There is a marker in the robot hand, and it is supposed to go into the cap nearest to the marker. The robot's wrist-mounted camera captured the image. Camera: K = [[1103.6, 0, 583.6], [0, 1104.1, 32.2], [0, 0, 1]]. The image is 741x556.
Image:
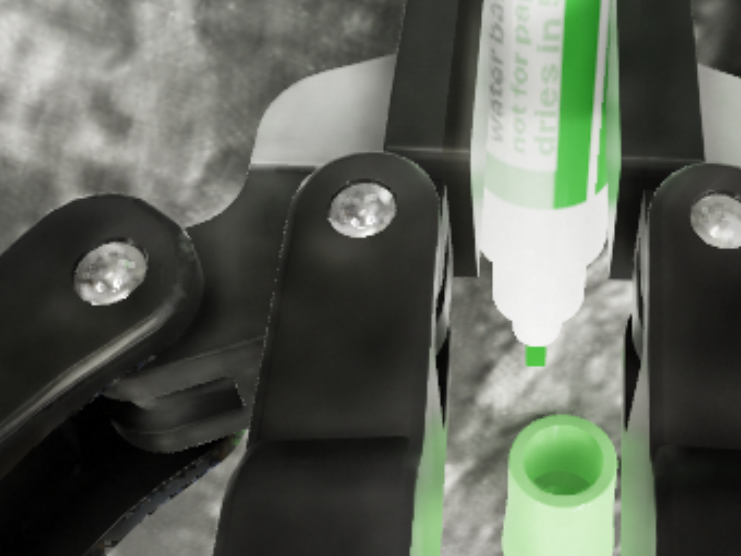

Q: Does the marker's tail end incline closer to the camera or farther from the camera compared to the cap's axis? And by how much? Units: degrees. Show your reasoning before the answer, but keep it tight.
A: If it were straight, the marker would be seen about 40° from end-on
It's seen about 40° from end-on
Its tail end leans 40 - 40 = 0°
=> 0 deg
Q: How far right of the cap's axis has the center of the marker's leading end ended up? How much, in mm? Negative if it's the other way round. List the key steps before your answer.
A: Leading end at (535, 358), cap at (563, 459)
Gap along the axis ≈ 28.7 mm
Pushed straight in, it lands at (530, 485)
Its miss has a component of 31.2 px left
Scale that way ≈ 6.43 px/mm
Offset = 31.2 / 6.43 = 4.9 mm
=> -4.9
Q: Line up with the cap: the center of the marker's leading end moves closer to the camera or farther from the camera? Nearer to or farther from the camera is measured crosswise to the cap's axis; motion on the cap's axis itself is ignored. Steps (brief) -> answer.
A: Leading end at (535, 358), cap at (563, 459)
Gap along the axis ≈ 28.7 mm
Pushed straight in, it lands at (530, 485)
Its miss has a component of 27.6 px closer to the camera
Scale that way ≈ 5.66 px/mm
Offset = 27.6 / 5.66 = 4.9 mm
=> Farther
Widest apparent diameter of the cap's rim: 81 px
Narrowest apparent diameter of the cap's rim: 70 px
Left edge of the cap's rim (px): (522, 457)
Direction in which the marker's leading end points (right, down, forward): [-0.05, 0.84, 0.54]
